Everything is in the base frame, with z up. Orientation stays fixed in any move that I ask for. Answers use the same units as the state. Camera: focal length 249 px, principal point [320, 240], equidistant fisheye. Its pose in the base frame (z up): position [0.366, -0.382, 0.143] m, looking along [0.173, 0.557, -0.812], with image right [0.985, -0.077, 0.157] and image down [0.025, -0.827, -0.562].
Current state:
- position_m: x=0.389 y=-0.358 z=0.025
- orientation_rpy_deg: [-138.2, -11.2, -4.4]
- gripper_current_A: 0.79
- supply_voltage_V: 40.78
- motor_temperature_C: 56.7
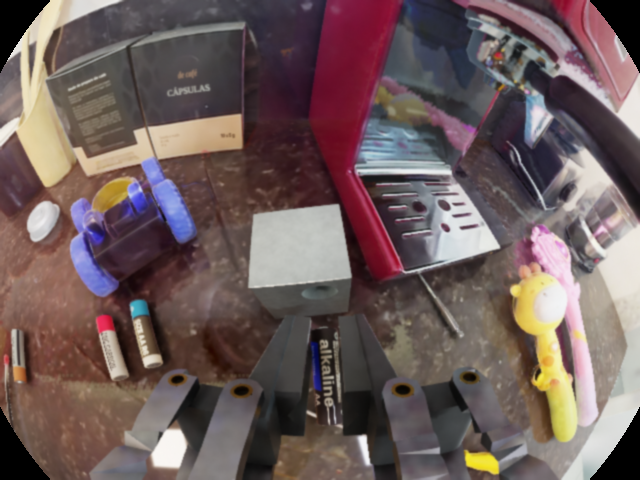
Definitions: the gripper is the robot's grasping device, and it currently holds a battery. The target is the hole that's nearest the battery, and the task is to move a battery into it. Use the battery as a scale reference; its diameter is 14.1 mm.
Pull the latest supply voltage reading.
40.78 V
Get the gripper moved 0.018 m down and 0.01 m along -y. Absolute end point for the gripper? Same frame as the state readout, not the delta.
x=0.389 y=-0.368 z=0.007
